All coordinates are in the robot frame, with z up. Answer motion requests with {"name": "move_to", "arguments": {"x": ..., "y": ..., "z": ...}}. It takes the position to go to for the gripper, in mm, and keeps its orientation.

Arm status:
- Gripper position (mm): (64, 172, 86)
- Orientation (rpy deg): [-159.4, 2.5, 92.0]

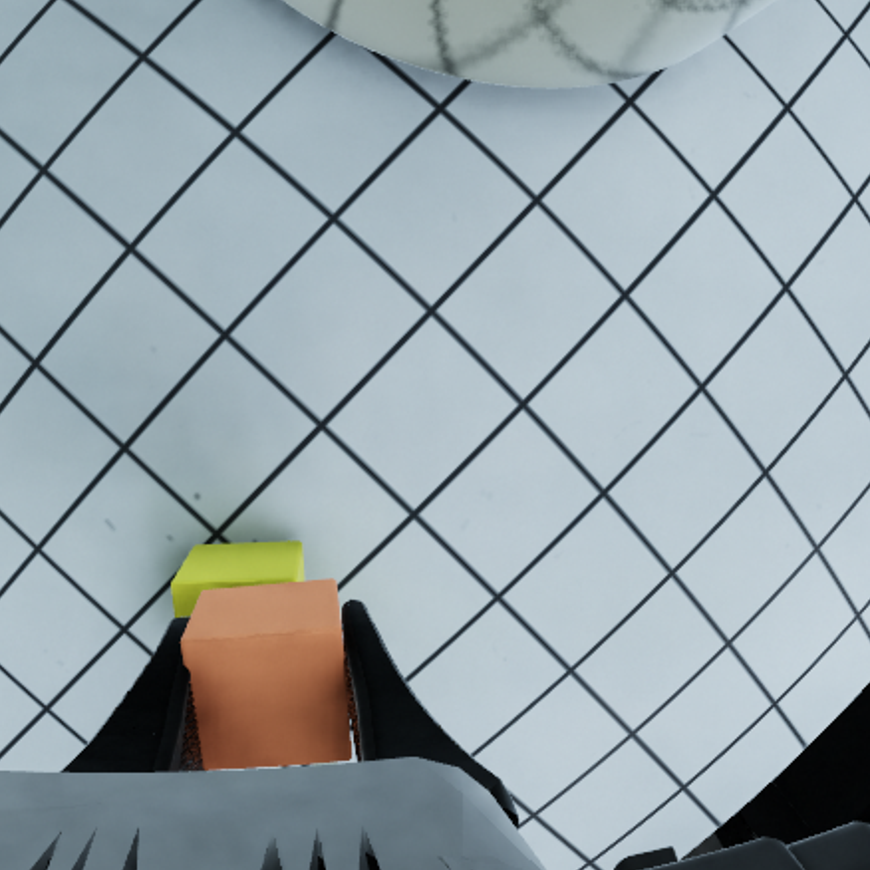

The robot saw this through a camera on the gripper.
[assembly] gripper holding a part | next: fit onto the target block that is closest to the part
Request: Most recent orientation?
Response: [-159.4, 2.5, 92.0]
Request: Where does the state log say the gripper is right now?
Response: (64, 172, 86)
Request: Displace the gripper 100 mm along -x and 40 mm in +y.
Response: {"name": "move_to", "arguments": {"x": -36, "y": 212, "z": 86}}
